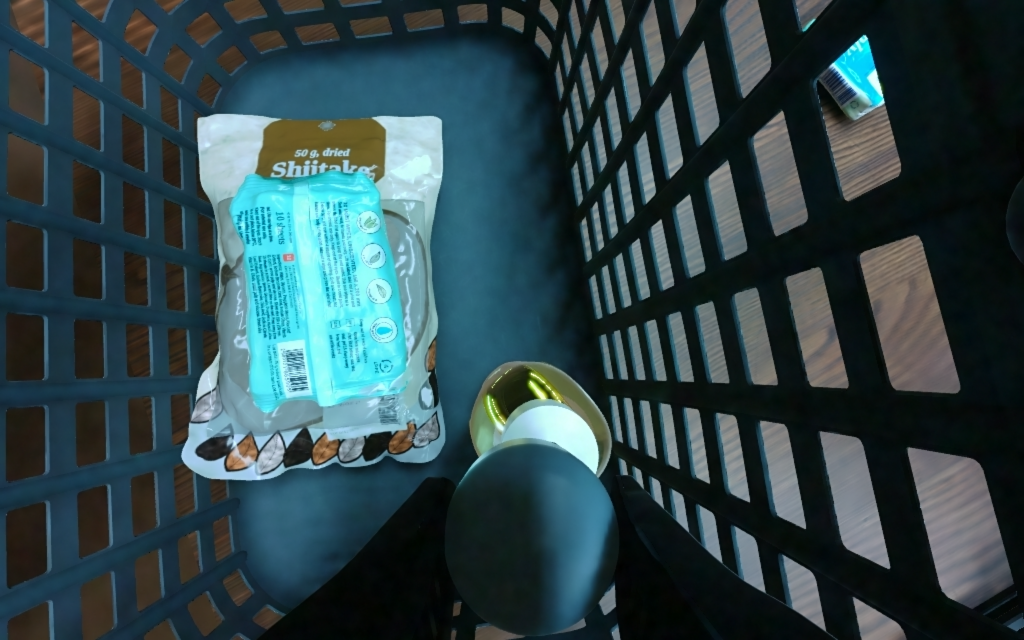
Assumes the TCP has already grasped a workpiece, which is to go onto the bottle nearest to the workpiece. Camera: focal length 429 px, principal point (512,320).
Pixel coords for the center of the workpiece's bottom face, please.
(527,513)
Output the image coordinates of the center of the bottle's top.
(549,456)
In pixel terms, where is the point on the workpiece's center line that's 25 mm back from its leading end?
(532,542)
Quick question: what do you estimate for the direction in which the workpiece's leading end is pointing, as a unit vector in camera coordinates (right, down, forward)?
[0.00, 0.23, 0.97]
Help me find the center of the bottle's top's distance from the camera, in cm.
12.6 cm
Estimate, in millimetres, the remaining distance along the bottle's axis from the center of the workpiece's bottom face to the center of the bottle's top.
Hard to tell from nearly end-on: about 10 to 23 mm. A side view would settle it.
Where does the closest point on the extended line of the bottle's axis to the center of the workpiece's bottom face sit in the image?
(555,472)
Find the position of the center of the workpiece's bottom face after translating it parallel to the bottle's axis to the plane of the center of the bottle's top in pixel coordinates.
(525,490)
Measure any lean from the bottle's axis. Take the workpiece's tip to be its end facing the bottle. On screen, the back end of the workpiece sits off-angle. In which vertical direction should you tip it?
Down
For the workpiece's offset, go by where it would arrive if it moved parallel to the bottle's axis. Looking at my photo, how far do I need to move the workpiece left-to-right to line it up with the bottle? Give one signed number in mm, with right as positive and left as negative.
+7 mm
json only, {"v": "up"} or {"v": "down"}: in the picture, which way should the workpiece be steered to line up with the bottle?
{"v": "up"}
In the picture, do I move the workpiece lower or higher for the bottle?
Move it higher in the picture.
